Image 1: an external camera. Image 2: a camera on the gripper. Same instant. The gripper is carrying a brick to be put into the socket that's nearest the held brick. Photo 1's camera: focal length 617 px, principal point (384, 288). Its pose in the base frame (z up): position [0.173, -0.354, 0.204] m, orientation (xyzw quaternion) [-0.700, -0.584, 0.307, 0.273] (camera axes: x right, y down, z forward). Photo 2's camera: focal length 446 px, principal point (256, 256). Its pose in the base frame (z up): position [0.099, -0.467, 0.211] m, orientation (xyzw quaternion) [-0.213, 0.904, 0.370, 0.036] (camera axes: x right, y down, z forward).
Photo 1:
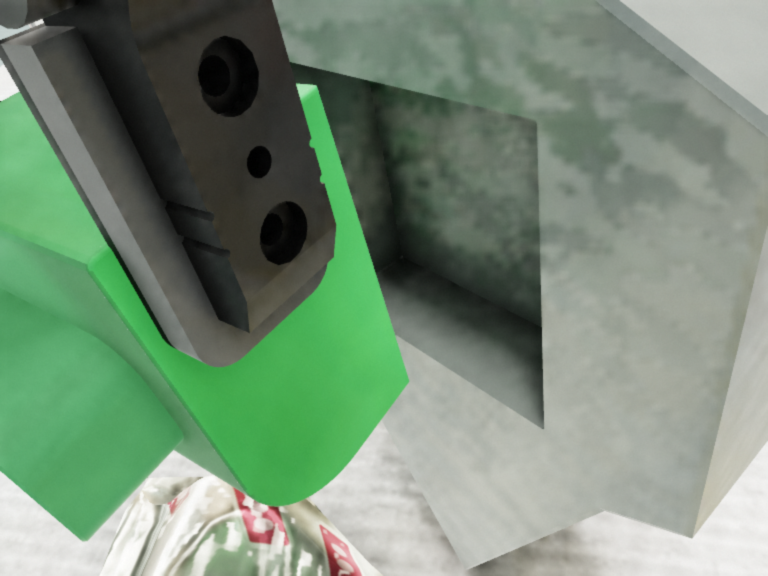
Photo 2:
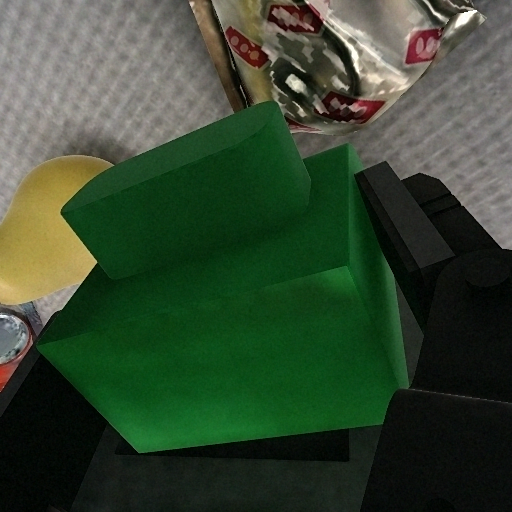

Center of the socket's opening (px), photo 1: (404, 239)
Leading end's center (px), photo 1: (240, 226)
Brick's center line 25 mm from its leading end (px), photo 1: (139, 314)
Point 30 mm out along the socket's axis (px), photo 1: (280, 318)
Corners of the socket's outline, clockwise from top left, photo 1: (271, 57), (536, 120), (544, 430), (339, 298)
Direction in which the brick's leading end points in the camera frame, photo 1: [0.55, -0.64, 0.53]
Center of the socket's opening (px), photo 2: (242, 360)
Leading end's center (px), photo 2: (276, 334)
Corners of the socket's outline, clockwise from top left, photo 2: (173, 296), (344, 285), (349, 461), (113, 454)
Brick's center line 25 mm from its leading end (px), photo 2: (234, 261)
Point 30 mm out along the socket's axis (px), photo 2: (217, 295)
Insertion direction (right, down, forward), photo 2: [0.21, 0.76, 0.62]
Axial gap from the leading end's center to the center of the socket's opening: 24.7 mm
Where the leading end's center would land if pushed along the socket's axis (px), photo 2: (291, 388)
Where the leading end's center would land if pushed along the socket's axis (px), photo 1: (342, 171)

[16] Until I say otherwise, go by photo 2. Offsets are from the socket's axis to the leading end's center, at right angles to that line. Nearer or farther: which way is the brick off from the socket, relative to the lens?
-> Nearer

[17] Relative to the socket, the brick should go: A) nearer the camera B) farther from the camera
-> B

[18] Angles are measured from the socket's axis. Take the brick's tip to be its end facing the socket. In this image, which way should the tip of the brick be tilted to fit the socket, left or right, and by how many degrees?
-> Left, 11 degrees

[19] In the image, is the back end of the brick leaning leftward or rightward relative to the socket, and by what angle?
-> Leftward, 11°

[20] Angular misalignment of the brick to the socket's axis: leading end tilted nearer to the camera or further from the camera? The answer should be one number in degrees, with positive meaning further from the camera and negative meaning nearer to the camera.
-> -10

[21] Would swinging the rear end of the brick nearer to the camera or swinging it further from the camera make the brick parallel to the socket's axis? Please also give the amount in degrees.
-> 10° nearer

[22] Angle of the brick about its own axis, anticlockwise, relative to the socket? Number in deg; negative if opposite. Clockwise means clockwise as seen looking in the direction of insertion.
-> 0

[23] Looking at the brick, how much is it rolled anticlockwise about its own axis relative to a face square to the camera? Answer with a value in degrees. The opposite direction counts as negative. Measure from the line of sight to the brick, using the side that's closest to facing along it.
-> -28

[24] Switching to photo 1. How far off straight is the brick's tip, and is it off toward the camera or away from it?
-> 9°, away from the camera

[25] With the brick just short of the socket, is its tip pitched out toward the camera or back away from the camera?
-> Back away from the camera
